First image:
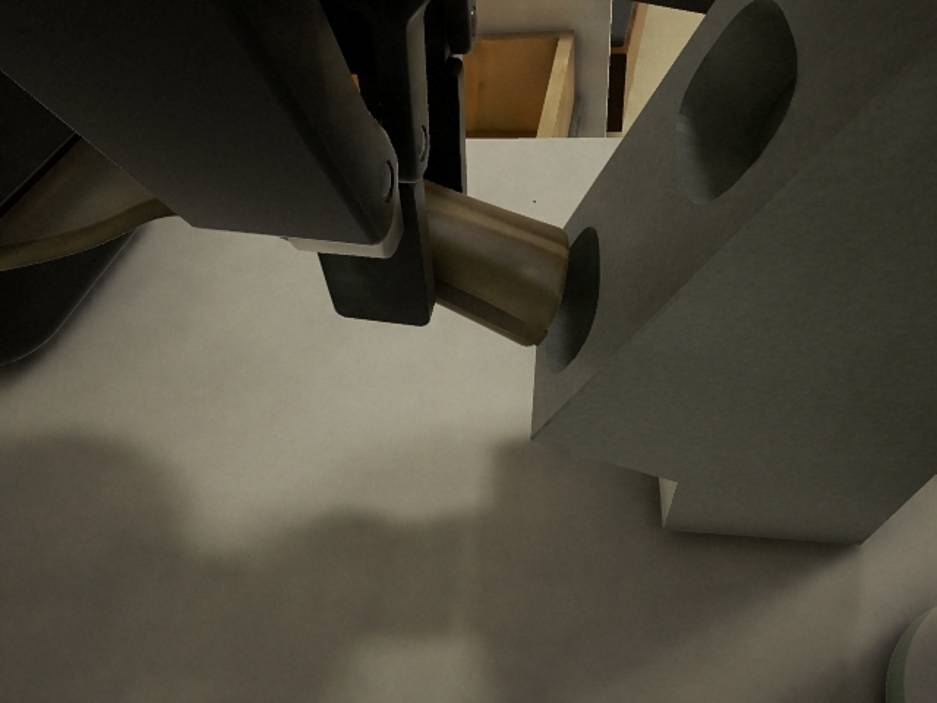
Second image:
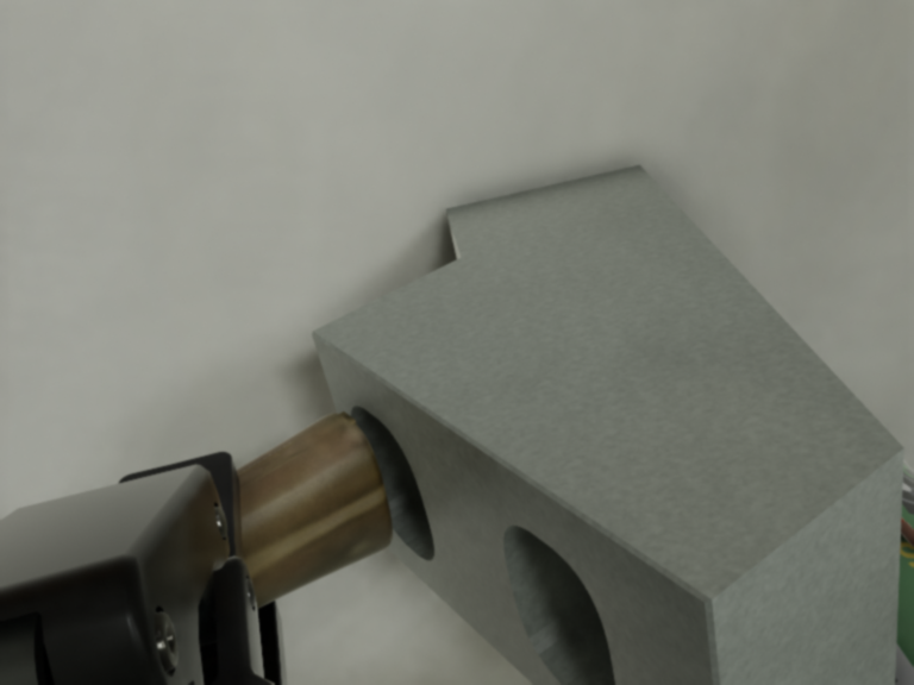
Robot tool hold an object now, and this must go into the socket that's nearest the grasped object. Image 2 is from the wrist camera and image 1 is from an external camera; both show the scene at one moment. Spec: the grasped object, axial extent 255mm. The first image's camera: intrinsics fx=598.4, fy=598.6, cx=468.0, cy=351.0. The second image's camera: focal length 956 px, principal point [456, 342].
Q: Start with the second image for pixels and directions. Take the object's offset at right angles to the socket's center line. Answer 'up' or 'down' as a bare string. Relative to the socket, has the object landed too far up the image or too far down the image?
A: up
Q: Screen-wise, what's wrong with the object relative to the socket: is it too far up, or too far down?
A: It's too far up on the screen.
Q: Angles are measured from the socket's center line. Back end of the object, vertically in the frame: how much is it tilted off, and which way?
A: 3°, up
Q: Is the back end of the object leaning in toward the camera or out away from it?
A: toward
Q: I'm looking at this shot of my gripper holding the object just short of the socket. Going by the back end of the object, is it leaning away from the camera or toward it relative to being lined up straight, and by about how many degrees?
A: Toward the camera, 3°
